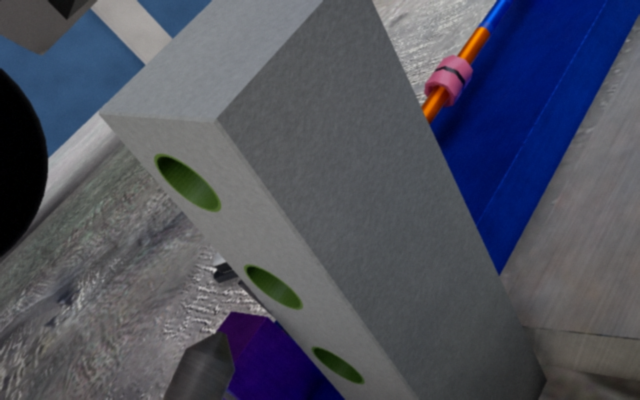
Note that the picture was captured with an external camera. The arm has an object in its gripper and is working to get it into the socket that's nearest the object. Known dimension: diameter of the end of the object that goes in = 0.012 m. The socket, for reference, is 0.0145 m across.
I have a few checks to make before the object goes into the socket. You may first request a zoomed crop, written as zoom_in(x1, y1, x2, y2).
zoom_in(130, 170, 360, 400)
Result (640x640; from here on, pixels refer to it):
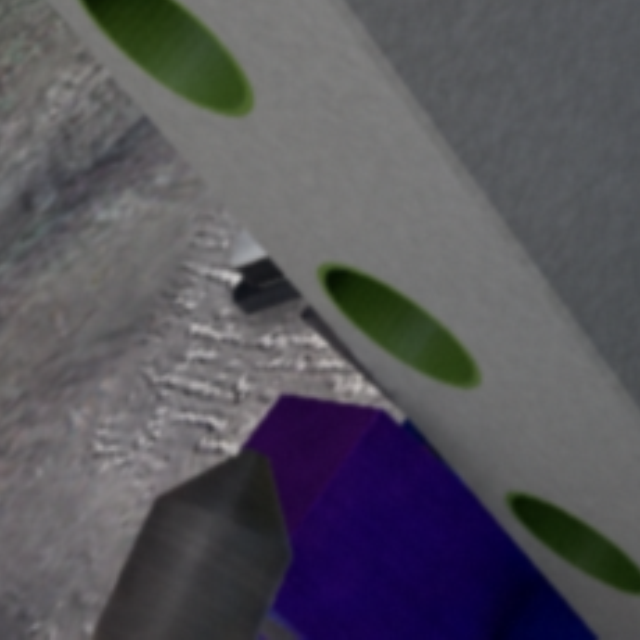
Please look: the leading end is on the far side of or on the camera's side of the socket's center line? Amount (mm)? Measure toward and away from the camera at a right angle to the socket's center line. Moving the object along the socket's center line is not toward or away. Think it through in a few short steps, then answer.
Leading end at (257, 453), socket at (398, 326)
Gap along the axis ≈ 13.0 mm
Pushed straight in, it lands at (349, 328)
Its miss has a component of 30.2 px away from the camera
Scale that way ≈ 3.33 px/mm
Offset = 30.2 / 3.33 = 9.1 mm
Final answer: Far side, 9.1 mm
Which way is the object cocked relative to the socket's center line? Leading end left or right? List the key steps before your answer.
Leading end at (257, 453)
10 mm back along its center line: (204, 570)
If it were straight, that would be at (181, 556)
The difference has a component of 27.6 px right
At about 12.58 px/mm, that's 27.6 / 12.58 = 2.2 mm
Its tail end leans asin(2.2 / 10) = 13° that way, so its leading end points left
Final answer: Left
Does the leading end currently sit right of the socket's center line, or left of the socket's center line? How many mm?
Left, 3.2 mm
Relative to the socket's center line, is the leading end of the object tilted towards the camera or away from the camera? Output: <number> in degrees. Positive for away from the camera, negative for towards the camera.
-2
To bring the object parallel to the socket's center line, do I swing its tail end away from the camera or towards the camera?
Towards
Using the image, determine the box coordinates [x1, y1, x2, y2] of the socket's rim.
[324, 268, 473, 383]
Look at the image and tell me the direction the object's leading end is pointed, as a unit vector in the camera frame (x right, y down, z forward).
[0.36, -0.85, 0.39]
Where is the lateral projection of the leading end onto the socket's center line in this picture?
(302, 459)
